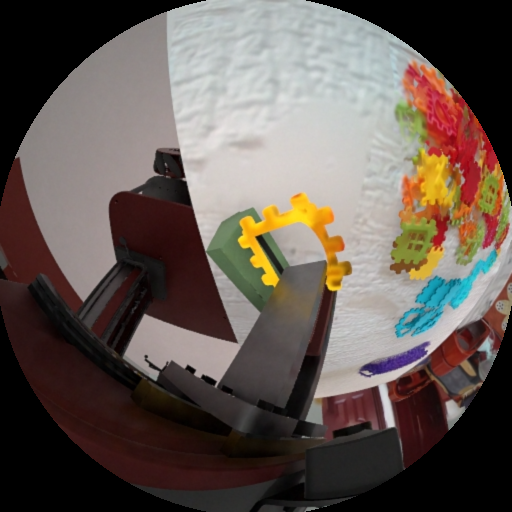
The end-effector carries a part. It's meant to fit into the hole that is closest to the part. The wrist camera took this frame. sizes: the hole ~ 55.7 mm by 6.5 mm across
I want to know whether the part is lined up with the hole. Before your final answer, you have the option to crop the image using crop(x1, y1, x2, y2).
crop(90, 110, 370, 390)
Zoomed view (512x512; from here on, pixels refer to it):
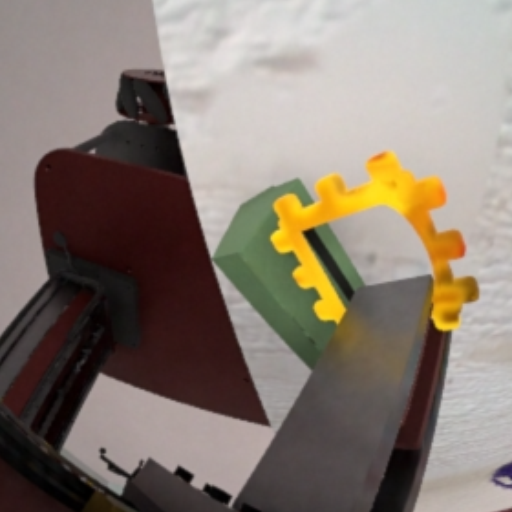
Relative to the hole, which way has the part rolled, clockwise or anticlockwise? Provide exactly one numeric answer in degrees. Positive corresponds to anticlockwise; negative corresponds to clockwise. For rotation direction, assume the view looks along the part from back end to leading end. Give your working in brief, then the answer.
Across its leading end, its midline runs from (270, 235) to (322, 318)
Matched to the hole, that would run from (266, 239) to (325, 312)
So it's rolled about 9° clockwise
Answer: -9
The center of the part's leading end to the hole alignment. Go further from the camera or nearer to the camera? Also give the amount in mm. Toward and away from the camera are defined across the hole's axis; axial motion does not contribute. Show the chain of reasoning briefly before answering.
Leading end at (297, 279), hole at (334, 270)
Gap along the axis ≈ 8.7 mm
Pushed straight in, it lands at (278, 281)
Its miss has a component of 56.3 px nearer to the camera
Scale that way ≈ 1.65 px/mm
Offset = 56.3 / 1.65 = 34.1 mm
Answer: 34.1 mm further
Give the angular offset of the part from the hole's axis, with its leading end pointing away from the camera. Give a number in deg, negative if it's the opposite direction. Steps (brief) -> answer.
Leading end at (297, 279)
50 mm back along its center line: (448, 244)
If it were straight, that would be at (450, 257)
The difference has a component of 0.0 px further from the camera
At about 0.99 px/mm, that's 0.0 / 0.99 = 0.0 mm
Its back end leans asin(0.0 / 50) = 0° that way
Answer: 0
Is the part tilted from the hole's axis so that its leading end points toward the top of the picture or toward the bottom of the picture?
down
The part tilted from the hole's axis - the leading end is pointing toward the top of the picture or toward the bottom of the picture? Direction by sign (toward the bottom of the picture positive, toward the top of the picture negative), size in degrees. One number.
4
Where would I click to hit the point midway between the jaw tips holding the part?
(405, 310)
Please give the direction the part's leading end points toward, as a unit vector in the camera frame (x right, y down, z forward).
[-0.75, 0.19, 0.64]
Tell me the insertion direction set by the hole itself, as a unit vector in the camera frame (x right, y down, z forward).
[-0.76, 0.12, 0.64]
